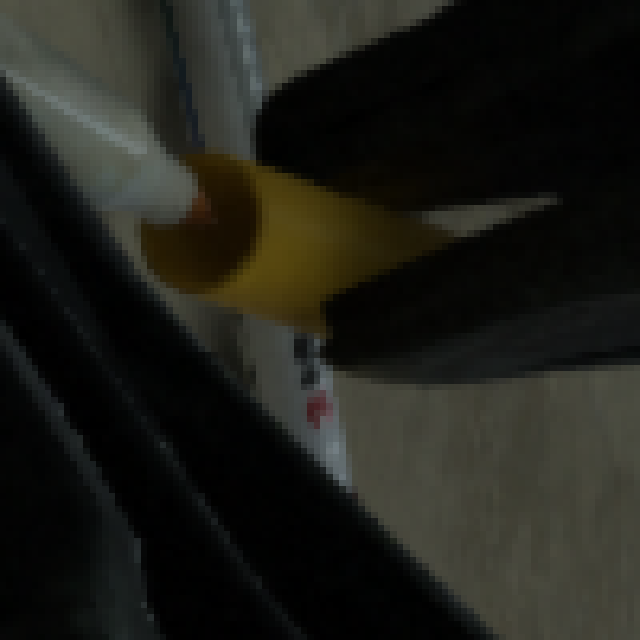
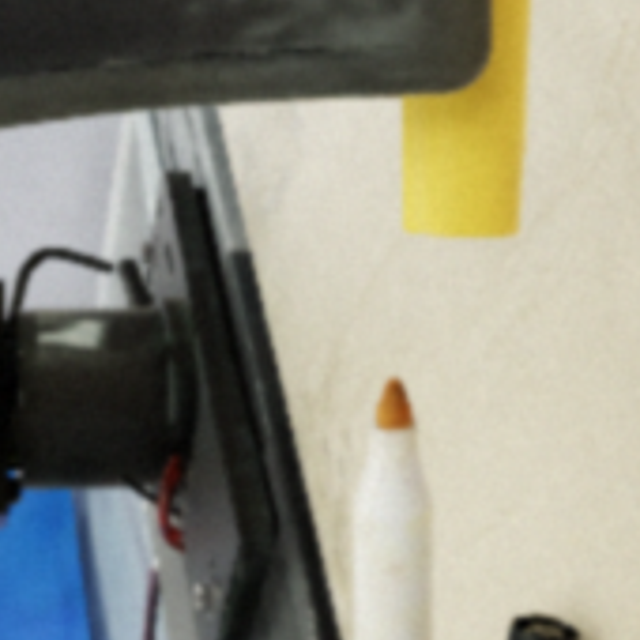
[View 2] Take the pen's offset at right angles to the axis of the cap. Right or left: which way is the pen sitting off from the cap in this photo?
left
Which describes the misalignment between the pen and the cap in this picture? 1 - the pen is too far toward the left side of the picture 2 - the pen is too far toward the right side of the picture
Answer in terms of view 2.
1
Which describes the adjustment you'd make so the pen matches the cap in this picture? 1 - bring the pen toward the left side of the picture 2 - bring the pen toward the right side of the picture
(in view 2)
2
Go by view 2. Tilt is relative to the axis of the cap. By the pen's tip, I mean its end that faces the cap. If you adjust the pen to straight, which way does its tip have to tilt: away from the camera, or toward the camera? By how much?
Away from the camera, 12 degrees
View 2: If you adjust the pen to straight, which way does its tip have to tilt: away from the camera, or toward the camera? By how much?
Away from the camera, 12 degrees
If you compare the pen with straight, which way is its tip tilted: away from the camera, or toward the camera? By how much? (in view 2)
Toward the camera, 12 degrees
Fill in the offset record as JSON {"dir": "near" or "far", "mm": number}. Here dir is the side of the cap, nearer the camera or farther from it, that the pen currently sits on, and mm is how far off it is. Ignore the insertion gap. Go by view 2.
{"dir": "near", "mm": 5.6}
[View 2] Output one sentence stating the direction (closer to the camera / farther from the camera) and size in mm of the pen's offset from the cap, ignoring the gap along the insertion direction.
The pen is 5.6 mm closer to the camera.
